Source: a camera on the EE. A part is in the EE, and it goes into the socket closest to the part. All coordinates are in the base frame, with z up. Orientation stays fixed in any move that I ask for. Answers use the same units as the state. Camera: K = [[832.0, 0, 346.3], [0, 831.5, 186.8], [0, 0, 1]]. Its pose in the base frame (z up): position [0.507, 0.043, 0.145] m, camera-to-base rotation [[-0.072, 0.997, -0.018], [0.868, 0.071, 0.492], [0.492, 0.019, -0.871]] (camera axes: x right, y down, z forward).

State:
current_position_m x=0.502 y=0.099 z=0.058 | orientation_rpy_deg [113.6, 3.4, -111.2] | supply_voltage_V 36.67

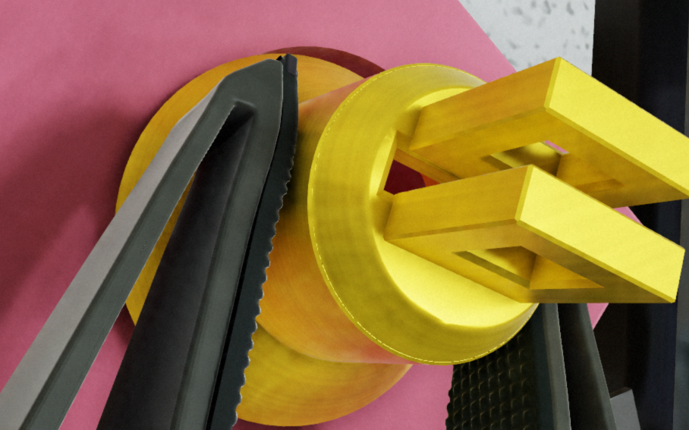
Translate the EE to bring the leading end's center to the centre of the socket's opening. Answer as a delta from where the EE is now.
x=-0.001 y=0.005 z=-0.005
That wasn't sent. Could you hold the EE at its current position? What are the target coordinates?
x=0.502 y=0.099 z=0.058
